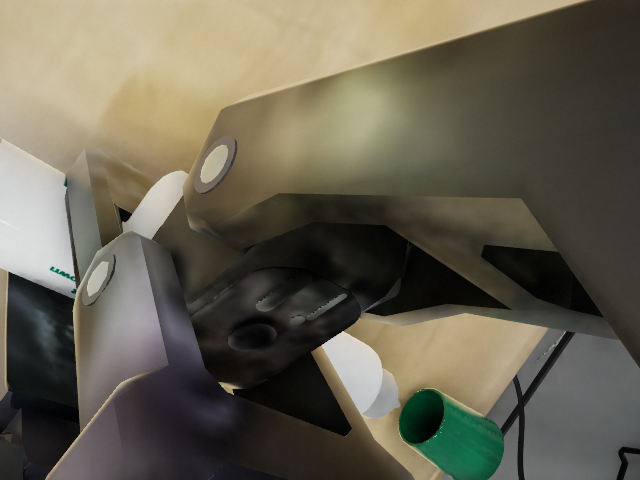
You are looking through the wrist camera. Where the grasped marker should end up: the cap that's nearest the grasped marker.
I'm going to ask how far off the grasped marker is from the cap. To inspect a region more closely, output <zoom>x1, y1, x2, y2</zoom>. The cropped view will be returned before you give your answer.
<zoom>310, 300, 490, 480</zoom>
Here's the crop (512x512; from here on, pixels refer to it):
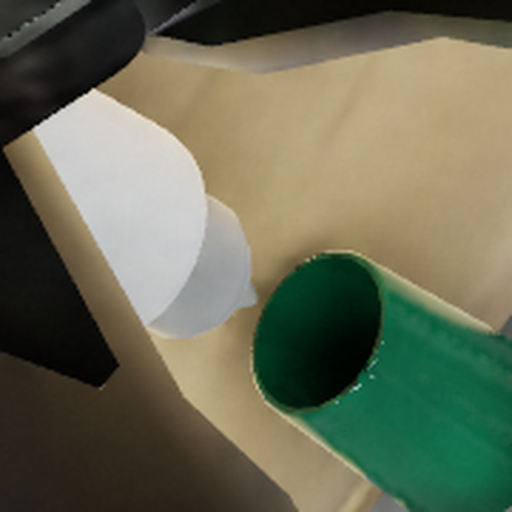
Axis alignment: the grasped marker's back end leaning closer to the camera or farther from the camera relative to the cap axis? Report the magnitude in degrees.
closer, 5°
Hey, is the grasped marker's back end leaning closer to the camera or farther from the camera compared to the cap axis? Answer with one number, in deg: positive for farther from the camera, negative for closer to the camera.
-5
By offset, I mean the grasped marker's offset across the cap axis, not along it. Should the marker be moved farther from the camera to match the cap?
No
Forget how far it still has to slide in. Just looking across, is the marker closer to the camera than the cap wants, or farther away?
farther away
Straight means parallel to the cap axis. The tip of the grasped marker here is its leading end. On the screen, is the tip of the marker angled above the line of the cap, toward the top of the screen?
Yes
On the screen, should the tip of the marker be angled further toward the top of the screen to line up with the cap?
No
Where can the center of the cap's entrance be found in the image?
(316, 331)
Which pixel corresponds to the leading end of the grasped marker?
(252, 299)
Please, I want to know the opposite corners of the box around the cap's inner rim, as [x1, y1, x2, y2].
[255, 256, 381, 409]
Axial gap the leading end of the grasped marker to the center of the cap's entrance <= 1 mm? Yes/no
no
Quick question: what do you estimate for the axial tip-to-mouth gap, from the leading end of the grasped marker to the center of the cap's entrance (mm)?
7 mm
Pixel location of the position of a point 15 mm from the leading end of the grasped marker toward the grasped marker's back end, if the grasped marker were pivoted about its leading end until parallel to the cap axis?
(131, 220)
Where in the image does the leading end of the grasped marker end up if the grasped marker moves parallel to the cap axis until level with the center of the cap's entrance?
(308, 335)
